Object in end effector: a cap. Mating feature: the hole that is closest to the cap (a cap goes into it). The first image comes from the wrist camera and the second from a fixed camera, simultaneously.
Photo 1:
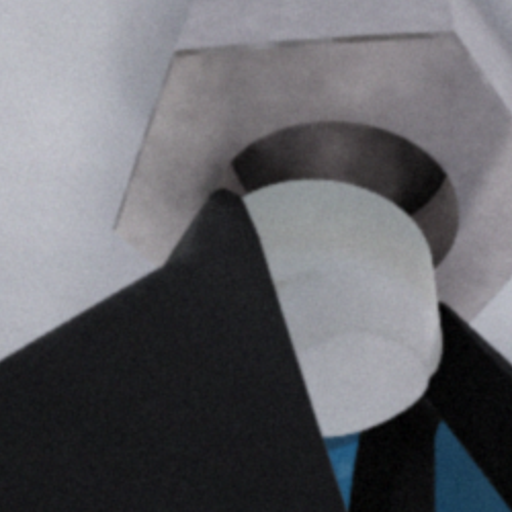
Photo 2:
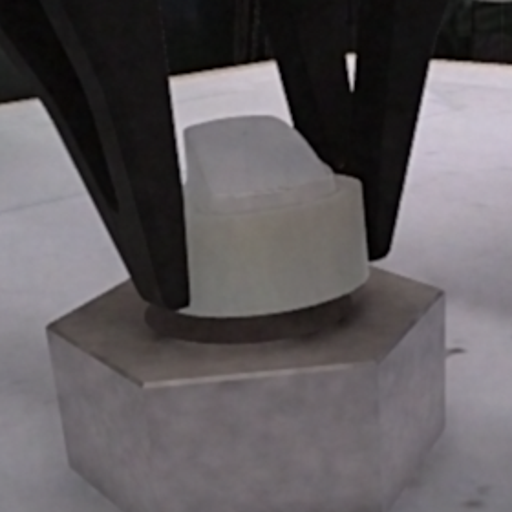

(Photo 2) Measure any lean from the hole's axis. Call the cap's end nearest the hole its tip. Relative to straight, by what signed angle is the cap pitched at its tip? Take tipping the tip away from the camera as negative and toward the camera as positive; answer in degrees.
+3.4°

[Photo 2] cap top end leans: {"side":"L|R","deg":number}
{"side":"L","deg":3.8}

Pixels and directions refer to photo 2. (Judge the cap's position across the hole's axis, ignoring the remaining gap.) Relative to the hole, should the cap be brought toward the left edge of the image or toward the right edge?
It should be brought toward the left edge.

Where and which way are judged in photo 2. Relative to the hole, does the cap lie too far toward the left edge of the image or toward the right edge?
It lies too far toward the right edge.

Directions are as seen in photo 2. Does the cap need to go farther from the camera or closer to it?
Farther from the camera, by 5.1 mm.
